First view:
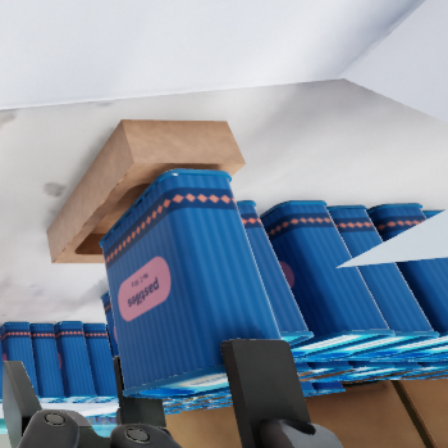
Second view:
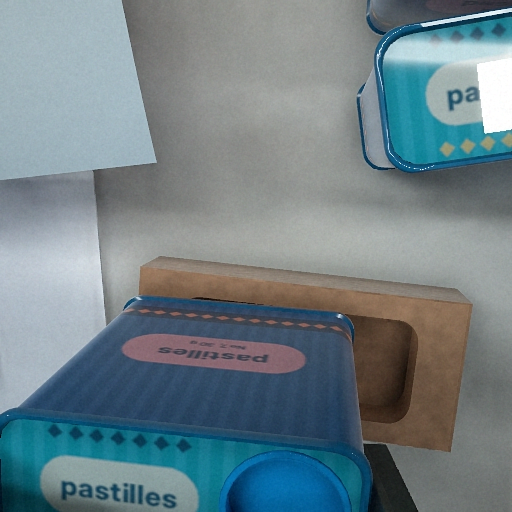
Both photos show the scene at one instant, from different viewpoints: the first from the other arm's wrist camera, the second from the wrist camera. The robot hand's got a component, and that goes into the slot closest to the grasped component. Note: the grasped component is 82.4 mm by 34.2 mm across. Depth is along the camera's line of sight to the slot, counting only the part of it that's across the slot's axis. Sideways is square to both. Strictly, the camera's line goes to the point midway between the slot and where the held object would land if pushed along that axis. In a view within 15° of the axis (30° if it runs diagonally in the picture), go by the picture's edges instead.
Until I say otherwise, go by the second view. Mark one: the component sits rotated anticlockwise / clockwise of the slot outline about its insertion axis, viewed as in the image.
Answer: anticlockwise
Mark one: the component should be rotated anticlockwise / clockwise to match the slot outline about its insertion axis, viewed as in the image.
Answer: clockwise
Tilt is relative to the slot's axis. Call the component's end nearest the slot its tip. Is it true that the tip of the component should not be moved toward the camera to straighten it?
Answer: Yes
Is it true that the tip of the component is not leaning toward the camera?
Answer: No
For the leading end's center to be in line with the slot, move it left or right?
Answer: Right
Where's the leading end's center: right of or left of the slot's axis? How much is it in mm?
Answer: 21 mm left
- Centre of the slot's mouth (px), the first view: [128, 224]
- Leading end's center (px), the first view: [155, 213]
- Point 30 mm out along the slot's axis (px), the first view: [141, 270]
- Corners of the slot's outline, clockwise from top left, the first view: [134, 182], [207, 183], [124, 254], [70, 254]
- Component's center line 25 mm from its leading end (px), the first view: [164, 254]
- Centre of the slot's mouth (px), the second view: [292, 360]
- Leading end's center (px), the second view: [235, 347]
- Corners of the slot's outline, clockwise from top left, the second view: [179, 294], [421, 322], [407, 426], [172, 395]
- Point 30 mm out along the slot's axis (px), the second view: [287, 389]
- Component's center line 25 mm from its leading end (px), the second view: [224, 375]
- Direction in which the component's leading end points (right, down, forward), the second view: [0.11, -0.21, 0.97]
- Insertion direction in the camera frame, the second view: [0.11, -0.14, 0.98]
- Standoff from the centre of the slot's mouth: 5 mm
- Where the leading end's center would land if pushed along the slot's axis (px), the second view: [237, 344]
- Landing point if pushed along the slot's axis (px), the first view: [152, 206]
